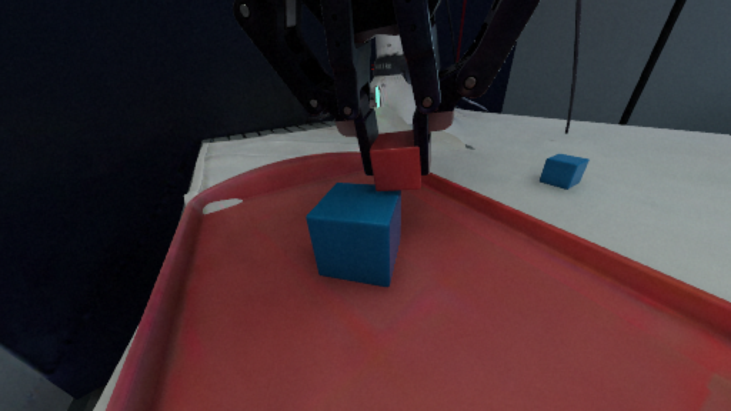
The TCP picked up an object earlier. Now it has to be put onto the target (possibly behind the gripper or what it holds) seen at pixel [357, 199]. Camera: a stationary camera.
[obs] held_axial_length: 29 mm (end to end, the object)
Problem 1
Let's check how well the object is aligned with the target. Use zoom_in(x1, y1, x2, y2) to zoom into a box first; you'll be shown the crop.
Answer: zoom_in(230, 10, 530, 310)
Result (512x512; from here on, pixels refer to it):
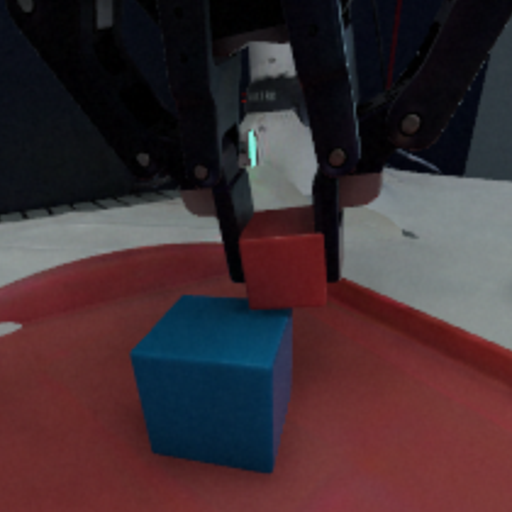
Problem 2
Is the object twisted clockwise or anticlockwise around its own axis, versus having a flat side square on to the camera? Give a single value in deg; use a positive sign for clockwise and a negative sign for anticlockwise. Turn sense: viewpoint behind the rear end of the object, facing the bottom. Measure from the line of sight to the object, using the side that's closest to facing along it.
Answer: 5.4
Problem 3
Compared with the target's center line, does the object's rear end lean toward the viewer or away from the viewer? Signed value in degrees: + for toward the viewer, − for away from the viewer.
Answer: 6.7
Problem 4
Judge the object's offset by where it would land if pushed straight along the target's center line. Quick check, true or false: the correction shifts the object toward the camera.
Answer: True
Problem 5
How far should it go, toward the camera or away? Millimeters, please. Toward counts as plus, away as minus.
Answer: +17 mm
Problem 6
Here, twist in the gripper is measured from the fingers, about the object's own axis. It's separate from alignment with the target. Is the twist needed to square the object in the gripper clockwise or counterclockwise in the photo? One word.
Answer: clockwise
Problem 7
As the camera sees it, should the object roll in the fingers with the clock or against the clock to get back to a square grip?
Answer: with the clock
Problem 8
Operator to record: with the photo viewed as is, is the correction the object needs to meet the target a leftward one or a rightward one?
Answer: Leftward
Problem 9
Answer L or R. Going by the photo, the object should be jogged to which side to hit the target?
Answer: L
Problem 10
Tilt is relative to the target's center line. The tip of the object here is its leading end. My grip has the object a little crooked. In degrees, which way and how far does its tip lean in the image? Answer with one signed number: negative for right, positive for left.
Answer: -5.9°
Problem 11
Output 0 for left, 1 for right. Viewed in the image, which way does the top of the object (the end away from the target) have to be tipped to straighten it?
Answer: 1
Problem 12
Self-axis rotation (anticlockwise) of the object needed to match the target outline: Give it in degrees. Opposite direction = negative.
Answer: -5.3
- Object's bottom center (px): [288, 290]
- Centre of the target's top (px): [218, 323]
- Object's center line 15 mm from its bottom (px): [285, 256]
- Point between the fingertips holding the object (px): [287, 270]
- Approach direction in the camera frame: [0.06, 0.87, 0.49]
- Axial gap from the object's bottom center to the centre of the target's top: 5 mm
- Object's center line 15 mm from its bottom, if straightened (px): [289, 254]
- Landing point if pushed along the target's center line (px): [288, 300]
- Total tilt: 8.9°
